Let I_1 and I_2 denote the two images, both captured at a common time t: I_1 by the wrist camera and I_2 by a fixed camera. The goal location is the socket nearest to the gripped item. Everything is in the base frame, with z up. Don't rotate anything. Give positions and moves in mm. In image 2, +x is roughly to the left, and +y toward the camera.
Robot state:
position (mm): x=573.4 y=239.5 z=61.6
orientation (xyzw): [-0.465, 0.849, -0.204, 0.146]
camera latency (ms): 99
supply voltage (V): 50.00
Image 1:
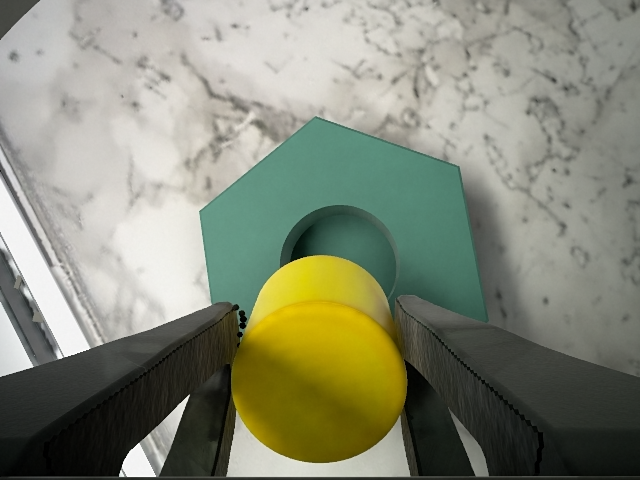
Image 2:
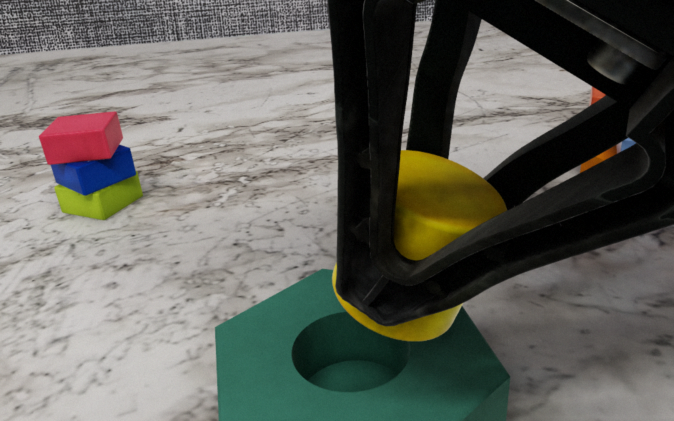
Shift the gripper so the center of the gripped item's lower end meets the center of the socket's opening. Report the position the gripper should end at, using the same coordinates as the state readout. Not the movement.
x=583.4 y=230.0 z=38.9

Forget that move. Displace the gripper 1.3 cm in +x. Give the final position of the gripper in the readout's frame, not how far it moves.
x=586.4 y=239.5 z=61.6
